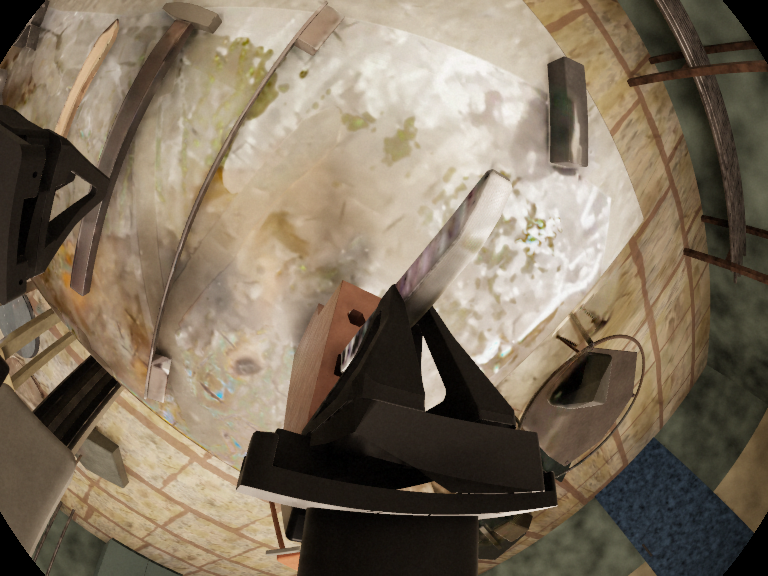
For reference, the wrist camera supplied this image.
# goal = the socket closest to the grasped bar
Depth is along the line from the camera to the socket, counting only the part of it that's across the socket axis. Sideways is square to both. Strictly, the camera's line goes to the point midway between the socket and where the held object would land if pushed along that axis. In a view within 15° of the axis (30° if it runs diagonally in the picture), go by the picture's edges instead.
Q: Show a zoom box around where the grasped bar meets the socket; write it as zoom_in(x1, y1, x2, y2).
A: zoom_in(310, 320, 410, 420)
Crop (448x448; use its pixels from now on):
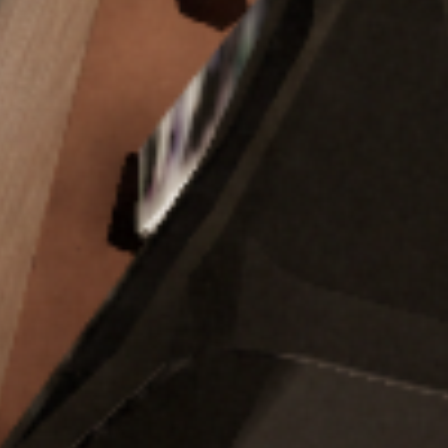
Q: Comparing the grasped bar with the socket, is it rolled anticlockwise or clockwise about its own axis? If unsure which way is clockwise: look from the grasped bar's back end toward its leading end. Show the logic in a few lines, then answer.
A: Across its leading end, its midline runs from (135,193) to (230,208)
Matched to the socket, that would run from (136,185) to (229,216)
So it's rolled about 11° anticlockwise
=> Anticlockwise
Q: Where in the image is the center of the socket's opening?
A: (164,214)
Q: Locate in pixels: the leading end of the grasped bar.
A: (183,201)
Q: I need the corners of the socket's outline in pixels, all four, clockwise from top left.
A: (125,149), (220,186), (204,280), (105,244)
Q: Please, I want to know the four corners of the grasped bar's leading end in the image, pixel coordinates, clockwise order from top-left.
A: (136,147), (228,162), (231,255), (135,241)
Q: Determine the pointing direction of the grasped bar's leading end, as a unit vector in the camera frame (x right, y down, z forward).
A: [-0.43, 0.59, 0.69]
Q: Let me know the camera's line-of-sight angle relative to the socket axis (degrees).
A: 34
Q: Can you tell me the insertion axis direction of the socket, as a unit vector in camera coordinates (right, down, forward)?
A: [-0.50, 0.58, 0.64]
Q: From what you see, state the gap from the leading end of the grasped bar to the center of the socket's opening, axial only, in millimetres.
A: 3.5
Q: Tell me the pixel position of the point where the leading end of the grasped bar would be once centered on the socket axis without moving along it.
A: (174,205)
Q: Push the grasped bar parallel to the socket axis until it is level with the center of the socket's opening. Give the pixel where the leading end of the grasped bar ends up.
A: (173,210)
